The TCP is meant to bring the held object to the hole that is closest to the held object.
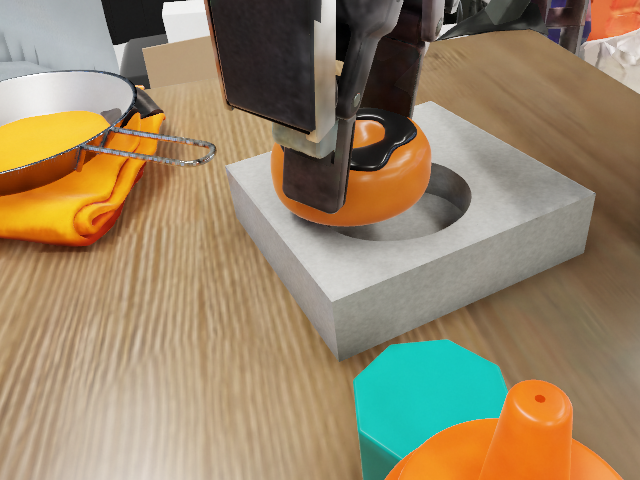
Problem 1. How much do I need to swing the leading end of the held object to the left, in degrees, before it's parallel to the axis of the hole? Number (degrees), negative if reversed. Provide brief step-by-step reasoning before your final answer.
Leading end at [351, 189]
10 mm back along its center line: [350, 168]
If it were straight, that would be at [349, 168]
The difference has a component of 0.8 px to the right
At about 2.57 px/mm, that's 0.8 / 2.57 = 0.3 mm
Its upper end leans asin(0.3 / 10) = 2° that way, so its leading end points to the left
Final answer: -2
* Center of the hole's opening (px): [391, 195]
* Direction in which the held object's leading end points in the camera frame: [0.07, 0.80, 0.60]
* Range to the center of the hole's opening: 24.3 cm
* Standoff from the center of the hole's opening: 4.6 mm
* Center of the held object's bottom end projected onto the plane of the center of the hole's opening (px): [352, 199]
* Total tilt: 2°
